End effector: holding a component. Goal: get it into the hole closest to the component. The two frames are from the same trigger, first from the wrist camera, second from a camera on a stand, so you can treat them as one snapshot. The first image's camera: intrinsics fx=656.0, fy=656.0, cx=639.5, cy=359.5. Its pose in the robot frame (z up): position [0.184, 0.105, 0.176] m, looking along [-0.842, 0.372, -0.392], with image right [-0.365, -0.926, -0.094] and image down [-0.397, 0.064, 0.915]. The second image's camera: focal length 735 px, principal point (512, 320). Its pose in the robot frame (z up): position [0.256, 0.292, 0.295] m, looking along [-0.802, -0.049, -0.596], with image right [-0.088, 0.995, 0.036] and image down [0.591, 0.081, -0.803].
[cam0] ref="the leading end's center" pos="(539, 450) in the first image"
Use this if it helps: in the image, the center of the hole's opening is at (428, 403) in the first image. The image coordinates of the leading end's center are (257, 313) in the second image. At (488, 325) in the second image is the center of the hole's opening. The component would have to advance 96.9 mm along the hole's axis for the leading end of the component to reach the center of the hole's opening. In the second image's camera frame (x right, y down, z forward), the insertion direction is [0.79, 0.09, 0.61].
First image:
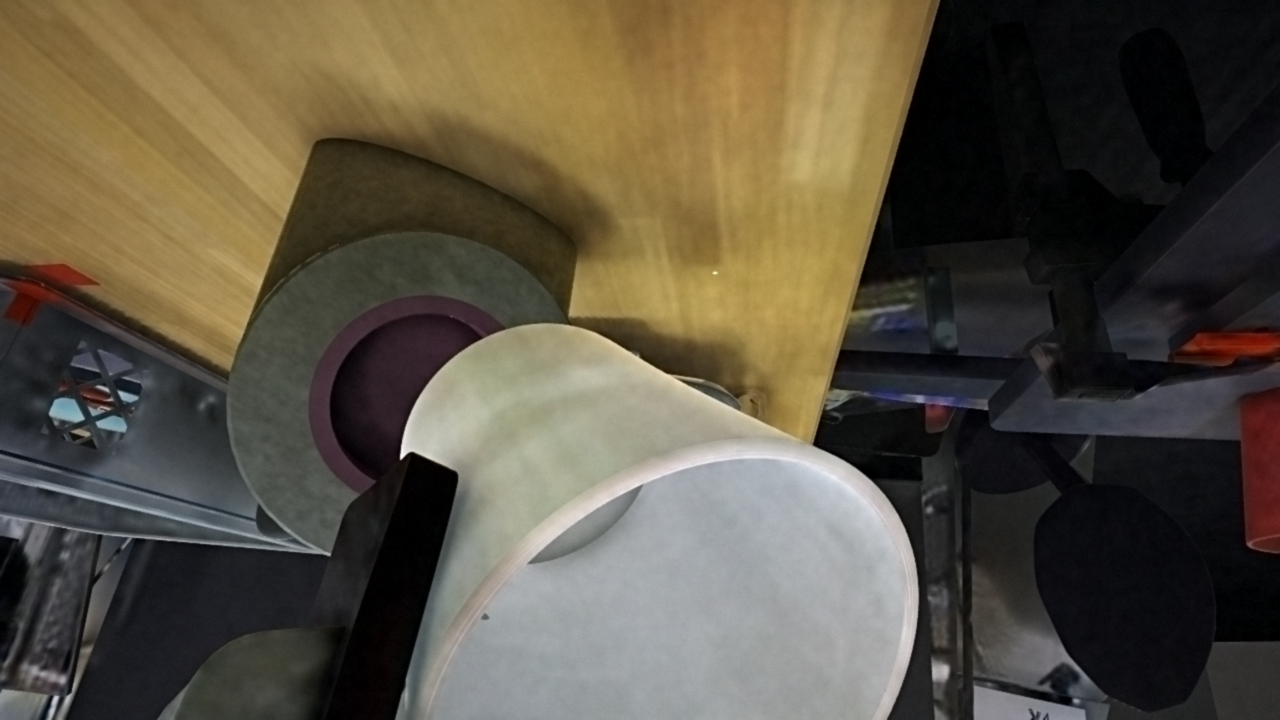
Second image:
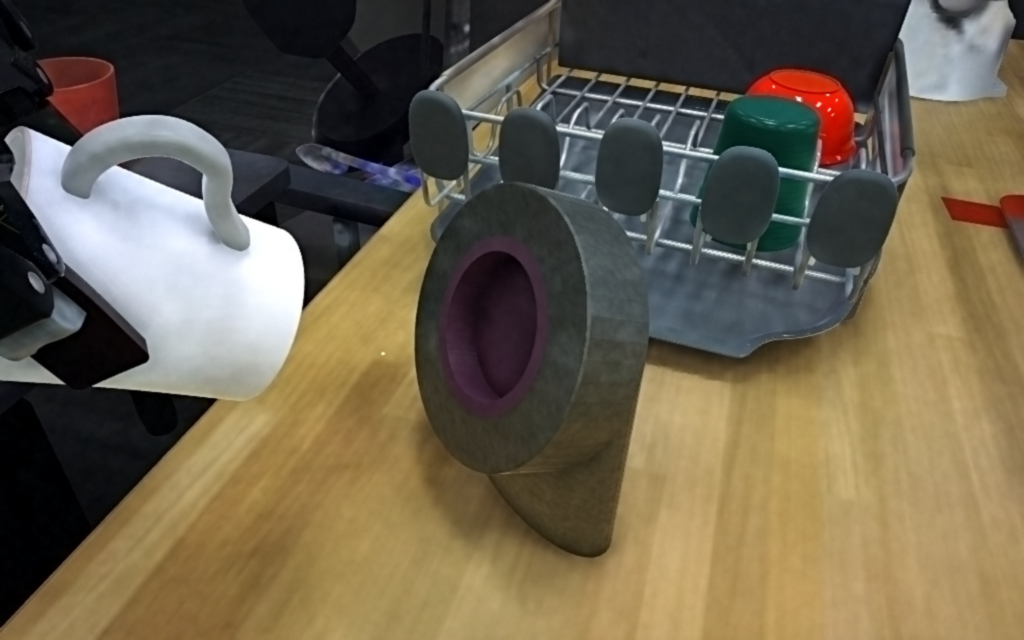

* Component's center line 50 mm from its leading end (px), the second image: (109, 280)
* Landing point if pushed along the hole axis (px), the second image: (476, 334)
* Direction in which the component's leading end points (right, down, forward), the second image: [0.69, 0.20, 0.70]
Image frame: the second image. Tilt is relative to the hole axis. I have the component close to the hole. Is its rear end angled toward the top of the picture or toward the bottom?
Top
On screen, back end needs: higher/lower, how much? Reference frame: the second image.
Lower, 7°
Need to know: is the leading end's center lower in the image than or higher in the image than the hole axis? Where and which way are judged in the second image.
Lower
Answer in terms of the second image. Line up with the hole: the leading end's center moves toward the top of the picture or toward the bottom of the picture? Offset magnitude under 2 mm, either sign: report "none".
Up
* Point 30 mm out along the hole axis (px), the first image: (447, 419)
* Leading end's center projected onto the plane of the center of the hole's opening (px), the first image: (448, 387)
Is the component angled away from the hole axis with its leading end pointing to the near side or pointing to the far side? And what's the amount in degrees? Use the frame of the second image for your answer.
Far side, 7°
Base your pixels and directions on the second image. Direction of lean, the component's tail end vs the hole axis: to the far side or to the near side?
Near side
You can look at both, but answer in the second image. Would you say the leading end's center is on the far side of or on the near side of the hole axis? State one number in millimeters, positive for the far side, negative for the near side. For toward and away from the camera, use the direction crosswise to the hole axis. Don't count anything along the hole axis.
+8.0
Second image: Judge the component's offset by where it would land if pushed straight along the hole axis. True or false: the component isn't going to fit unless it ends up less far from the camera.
True
